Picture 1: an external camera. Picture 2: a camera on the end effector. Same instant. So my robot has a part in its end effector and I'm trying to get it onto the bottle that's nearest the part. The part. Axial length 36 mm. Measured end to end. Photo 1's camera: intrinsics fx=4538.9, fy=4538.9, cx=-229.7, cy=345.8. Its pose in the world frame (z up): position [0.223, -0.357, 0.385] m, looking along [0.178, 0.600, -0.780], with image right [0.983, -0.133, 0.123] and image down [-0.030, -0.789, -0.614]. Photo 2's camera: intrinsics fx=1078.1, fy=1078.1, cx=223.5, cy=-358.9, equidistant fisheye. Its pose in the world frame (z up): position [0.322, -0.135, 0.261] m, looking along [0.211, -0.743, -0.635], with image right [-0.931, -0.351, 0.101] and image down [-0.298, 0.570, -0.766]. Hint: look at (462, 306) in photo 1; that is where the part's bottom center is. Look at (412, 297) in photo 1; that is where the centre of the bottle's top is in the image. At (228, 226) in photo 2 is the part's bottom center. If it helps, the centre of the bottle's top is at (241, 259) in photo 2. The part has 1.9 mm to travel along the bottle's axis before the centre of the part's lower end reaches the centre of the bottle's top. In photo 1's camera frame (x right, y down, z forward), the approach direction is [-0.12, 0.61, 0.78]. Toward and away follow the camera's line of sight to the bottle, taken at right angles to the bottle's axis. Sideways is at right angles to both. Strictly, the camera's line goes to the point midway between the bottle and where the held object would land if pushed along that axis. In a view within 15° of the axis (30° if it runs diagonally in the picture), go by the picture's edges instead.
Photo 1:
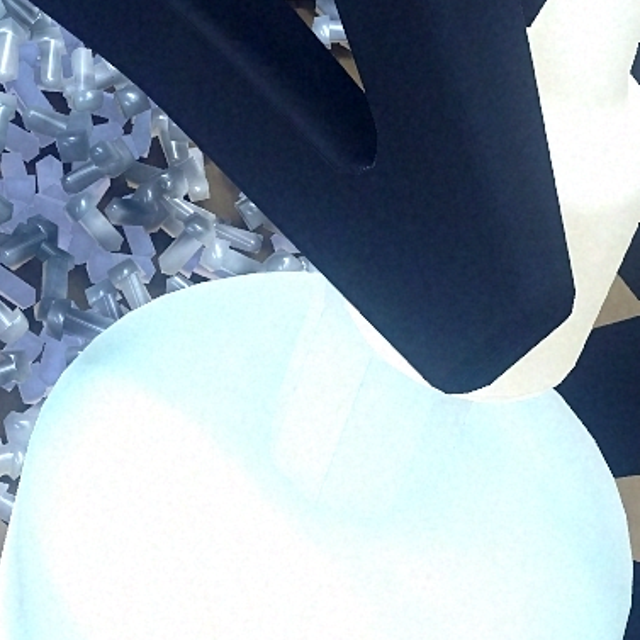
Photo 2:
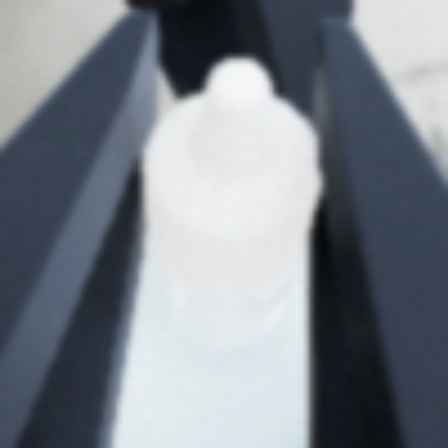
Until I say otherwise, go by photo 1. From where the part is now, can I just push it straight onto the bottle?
Not yet. Tilt the part's tail end 4.0 degrees left and 4.5 degrees toward the camera, pivoting on its bottom. Shift the part 3.4 mm left and 0.8 mm away from the camera. Then guide it straight on.
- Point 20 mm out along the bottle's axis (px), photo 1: (484, 107)
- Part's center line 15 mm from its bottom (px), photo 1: (537, 159)
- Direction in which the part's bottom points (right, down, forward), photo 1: [-0.22, 0.64, 0.74]
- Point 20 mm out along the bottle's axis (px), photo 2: (267, 194)
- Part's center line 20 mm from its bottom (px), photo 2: (228, 154)
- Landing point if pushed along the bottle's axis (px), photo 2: (226, 232)
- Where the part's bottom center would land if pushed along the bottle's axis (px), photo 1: (455, 323)
